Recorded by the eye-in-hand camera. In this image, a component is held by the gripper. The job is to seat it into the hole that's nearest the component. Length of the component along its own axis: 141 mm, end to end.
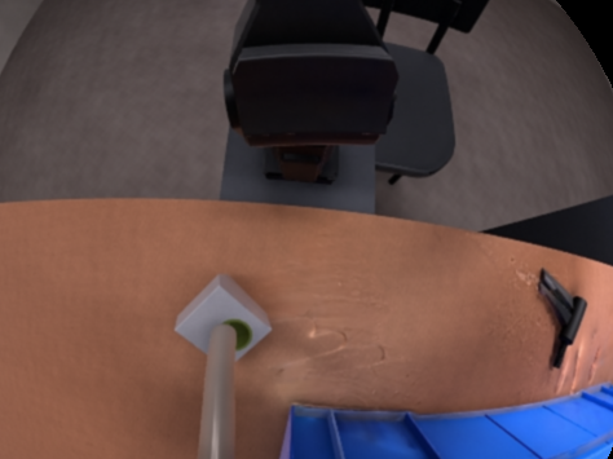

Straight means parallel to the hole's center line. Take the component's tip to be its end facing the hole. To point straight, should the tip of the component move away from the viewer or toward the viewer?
away
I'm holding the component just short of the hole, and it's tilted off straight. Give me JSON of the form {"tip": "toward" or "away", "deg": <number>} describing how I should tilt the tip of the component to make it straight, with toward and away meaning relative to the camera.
{"tip": "away", "deg": 14}
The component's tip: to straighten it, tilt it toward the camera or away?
Away, by 14°.
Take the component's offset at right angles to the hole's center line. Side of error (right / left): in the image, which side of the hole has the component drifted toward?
Left
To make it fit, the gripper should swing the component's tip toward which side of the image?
Left
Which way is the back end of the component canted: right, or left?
It's canted left.
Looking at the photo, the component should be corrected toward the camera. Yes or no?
No
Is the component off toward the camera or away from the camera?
toward the camera
